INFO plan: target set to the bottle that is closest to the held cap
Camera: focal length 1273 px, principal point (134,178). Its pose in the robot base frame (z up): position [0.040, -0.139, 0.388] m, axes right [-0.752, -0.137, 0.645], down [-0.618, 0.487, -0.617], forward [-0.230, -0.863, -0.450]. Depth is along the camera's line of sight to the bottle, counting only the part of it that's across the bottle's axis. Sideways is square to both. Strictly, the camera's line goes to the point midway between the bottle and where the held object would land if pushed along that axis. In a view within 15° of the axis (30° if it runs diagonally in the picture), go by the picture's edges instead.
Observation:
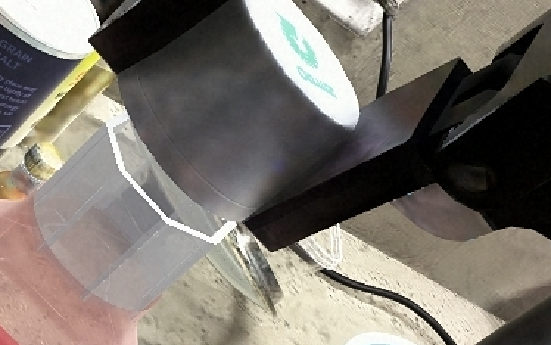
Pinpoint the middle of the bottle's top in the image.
(172,174)

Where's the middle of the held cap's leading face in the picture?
(187,135)

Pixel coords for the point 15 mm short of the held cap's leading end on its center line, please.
(259,81)

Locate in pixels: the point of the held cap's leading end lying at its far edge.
(213,110)

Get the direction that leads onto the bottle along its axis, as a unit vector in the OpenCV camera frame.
[-0.65, 0.62, 0.45]

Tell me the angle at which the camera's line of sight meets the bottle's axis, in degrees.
65

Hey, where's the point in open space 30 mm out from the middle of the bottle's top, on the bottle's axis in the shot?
(307,48)

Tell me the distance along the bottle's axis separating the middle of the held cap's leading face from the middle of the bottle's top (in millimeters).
5

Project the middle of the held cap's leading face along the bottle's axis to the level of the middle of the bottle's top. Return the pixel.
(167,154)

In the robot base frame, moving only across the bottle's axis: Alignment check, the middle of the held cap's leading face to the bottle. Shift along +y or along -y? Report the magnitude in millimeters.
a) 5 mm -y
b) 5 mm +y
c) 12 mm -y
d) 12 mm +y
b

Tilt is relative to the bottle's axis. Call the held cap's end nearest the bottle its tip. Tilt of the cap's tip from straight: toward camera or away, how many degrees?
Toward, 2°

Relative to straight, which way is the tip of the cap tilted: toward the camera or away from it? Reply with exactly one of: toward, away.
toward

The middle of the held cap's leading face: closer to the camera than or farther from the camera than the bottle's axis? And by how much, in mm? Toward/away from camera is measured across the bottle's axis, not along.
4 mm farther

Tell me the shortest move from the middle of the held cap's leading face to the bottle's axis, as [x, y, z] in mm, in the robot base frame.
[-1.8, 4.6, 0.0]

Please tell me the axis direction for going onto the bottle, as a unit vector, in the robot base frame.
[0.00, 0.00, -1.00]

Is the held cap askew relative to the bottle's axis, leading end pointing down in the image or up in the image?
Up

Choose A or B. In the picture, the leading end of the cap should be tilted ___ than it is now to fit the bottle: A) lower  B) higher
A

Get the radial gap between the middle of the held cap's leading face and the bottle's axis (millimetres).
5
